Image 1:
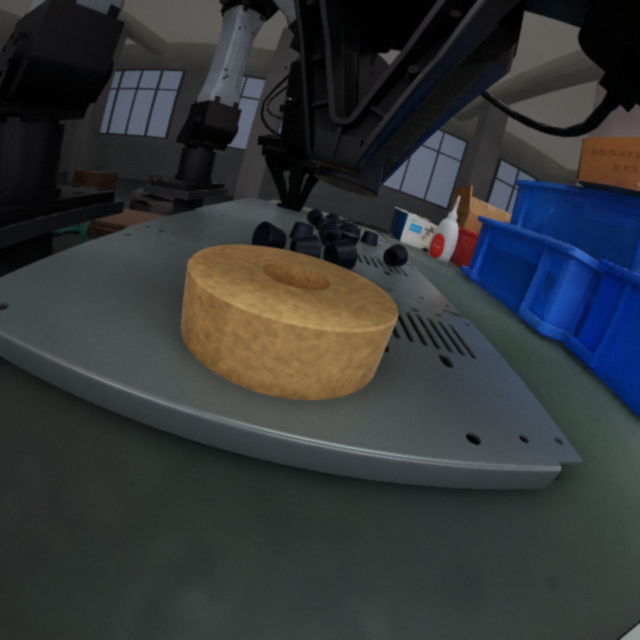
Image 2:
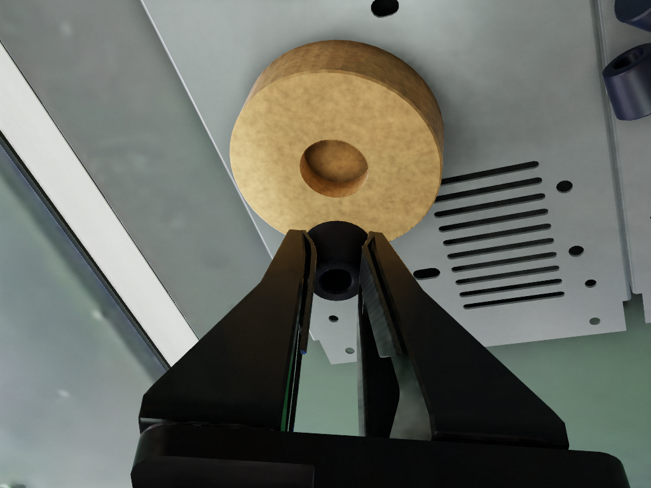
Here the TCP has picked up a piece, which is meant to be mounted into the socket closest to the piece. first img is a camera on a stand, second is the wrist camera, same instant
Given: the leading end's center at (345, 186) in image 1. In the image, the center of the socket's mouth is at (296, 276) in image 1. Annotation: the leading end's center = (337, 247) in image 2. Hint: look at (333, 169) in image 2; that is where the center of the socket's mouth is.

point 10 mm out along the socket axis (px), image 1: (305, 242)
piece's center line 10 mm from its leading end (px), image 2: (336, 274)
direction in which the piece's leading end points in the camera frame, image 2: [0.03, -0.65, 0.76]
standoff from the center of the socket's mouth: 27.6 mm
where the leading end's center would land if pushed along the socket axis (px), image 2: (350, 185)
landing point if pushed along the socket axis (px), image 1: (318, 279)
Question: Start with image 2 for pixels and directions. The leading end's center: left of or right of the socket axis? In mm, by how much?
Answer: right, 5.6 mm
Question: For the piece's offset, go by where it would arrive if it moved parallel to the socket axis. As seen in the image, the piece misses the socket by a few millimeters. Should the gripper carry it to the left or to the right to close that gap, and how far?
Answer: To the left, 5.6 mm
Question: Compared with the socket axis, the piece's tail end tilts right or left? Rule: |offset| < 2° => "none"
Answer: right
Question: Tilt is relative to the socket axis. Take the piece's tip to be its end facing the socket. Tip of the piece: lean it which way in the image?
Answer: Right
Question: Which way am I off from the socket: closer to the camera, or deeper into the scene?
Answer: Deeper into the scene.
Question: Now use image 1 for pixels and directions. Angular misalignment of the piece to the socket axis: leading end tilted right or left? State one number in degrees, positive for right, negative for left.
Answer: -3
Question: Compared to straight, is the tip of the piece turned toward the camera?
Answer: Yes
